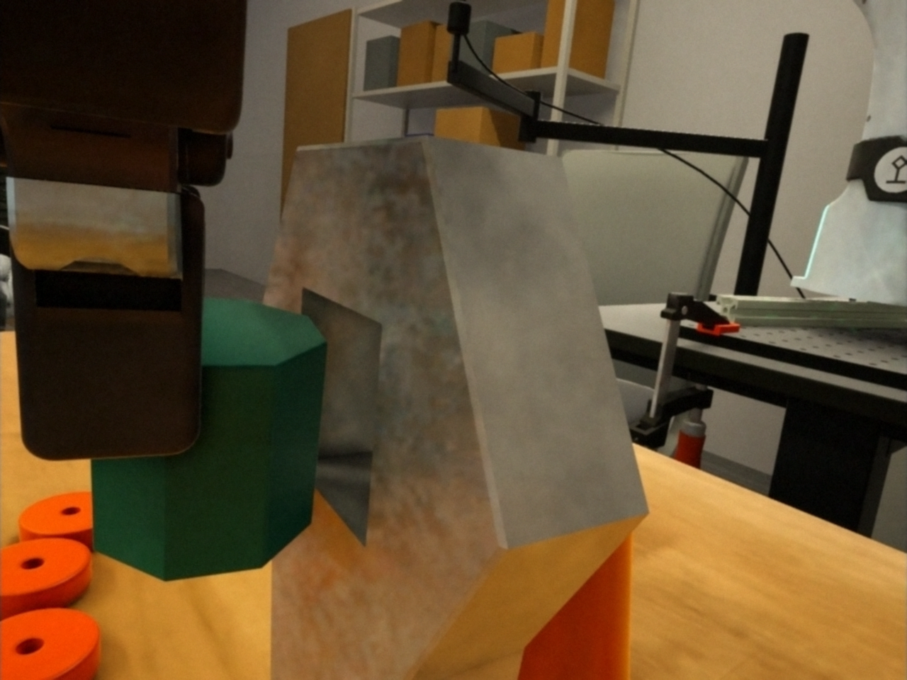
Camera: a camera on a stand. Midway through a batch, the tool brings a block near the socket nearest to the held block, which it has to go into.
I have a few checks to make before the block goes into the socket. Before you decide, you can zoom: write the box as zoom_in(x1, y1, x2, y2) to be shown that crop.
zoom_in(0, 150, 530, 680)
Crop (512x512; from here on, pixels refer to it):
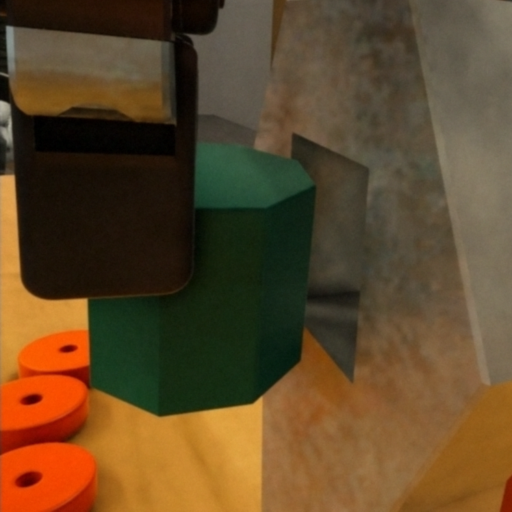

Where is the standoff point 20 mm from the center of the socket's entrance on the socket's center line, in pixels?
x=219, y=254

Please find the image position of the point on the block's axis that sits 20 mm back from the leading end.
x=195, y=266

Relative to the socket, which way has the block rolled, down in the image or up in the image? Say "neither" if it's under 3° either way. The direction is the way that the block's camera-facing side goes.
down

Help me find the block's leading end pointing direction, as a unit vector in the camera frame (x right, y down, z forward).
[0.90, 0.00, 0.44]

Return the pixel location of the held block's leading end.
x=300, y=260

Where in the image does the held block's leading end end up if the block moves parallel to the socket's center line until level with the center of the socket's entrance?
x=318, y=258

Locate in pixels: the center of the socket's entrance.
x=319, y=245

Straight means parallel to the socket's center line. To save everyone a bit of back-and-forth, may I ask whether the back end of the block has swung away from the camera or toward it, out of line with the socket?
Away

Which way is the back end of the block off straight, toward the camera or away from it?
Away from the camera, by 6.2°.

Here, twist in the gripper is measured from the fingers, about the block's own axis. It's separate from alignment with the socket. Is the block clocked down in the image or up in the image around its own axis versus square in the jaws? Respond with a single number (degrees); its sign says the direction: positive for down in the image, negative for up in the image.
6.1

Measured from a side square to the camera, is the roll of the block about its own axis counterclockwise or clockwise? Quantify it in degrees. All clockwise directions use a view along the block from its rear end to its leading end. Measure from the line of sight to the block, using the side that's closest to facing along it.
clockwise, 26.7°

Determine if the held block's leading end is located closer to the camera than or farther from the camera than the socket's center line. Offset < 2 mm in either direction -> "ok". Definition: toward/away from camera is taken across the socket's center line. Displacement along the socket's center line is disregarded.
ok

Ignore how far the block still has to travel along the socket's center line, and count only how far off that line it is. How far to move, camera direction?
1.2 mm toward the camera.

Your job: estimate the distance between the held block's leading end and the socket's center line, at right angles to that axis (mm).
2.9 mm

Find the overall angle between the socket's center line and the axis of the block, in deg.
6.7°
